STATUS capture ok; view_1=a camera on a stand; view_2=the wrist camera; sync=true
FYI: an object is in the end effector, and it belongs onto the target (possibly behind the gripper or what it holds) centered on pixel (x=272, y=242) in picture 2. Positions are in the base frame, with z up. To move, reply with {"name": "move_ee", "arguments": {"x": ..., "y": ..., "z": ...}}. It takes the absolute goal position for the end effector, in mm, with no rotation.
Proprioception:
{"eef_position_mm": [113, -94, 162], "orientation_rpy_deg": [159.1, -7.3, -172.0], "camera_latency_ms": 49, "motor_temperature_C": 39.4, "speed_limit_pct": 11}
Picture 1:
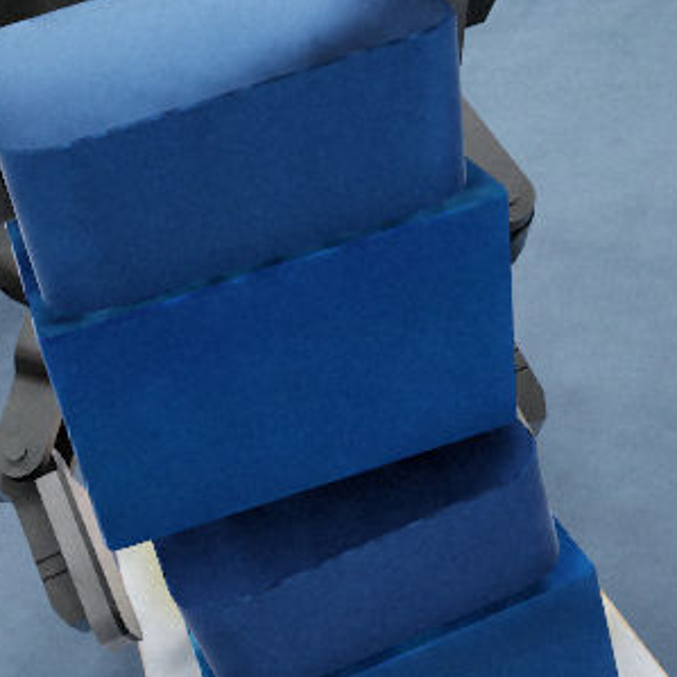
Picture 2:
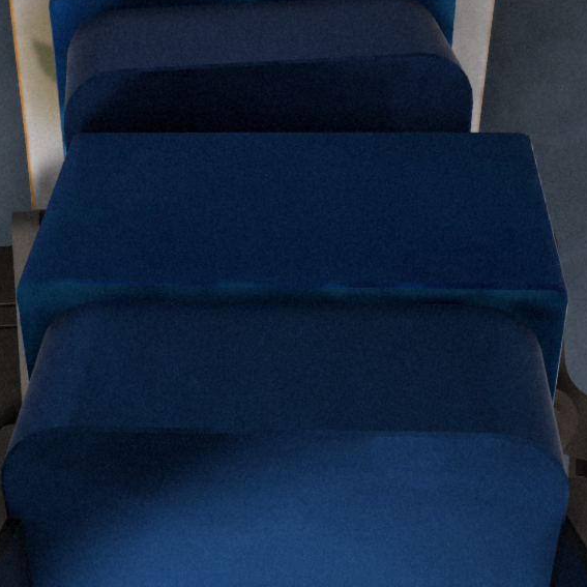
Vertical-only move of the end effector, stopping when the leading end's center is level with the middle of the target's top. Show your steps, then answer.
Now at [113, -94, 162]
Move by [0, 0, -7]
x: 113 + 0 = 113
y: -94 + 0 = -94
z: 162 - 7 = 155
Answer: {"name": "move_ee", "arguments": {"x": 113, "y": -94, "z": 155}}
